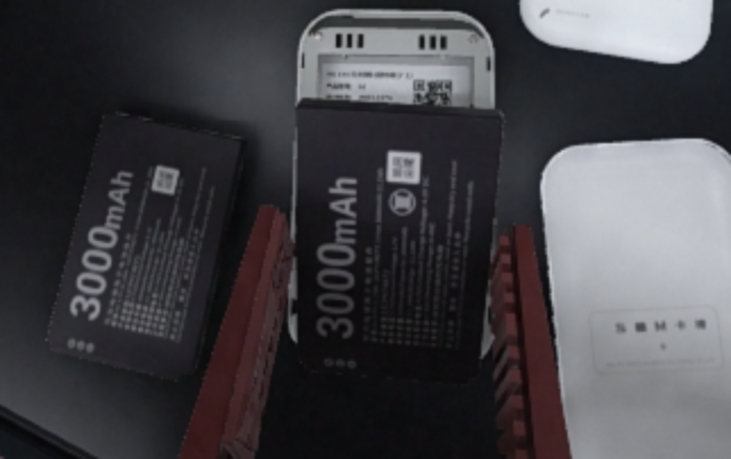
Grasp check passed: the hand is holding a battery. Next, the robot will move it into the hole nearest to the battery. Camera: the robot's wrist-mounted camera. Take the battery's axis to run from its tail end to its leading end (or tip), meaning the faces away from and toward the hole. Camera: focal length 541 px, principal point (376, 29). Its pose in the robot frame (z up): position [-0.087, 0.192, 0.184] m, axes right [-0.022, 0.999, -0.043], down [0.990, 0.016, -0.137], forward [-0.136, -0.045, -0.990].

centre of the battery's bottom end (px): (393, 238)
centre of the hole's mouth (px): (393, 180)
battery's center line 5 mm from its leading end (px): (392, 251)
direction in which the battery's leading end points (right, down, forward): [0.07, -0.24, 0.97]
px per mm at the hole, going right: 3.3
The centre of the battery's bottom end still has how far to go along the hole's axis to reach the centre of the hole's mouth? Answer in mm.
Unclear when looking along the axis: about 19 to 37 mm. A look from the side would help.
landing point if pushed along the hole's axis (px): (394, 219)
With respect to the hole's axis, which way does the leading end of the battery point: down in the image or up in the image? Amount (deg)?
up, 22°
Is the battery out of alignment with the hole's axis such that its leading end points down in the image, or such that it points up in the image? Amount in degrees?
up, 22°
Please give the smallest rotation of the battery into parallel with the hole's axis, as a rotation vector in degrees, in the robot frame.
[-1, -22, 0]
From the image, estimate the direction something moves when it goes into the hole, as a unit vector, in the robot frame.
[0.00, 0.00, -1.00]
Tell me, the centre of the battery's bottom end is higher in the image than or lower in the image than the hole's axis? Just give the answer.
lower
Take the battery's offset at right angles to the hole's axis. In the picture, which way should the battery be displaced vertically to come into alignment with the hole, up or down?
Up
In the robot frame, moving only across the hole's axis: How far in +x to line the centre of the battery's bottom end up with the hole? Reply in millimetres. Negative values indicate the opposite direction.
-11
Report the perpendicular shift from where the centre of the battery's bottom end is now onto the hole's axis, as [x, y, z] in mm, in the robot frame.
[-11.2, -0.5, 0.0]
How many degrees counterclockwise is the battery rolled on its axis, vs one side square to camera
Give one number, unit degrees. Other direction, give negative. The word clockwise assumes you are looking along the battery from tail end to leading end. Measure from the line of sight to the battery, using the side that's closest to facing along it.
1
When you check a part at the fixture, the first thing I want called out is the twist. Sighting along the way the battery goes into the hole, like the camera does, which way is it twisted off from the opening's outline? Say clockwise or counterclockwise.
clockwise
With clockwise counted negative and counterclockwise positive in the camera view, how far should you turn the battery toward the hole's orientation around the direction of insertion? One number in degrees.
+2°
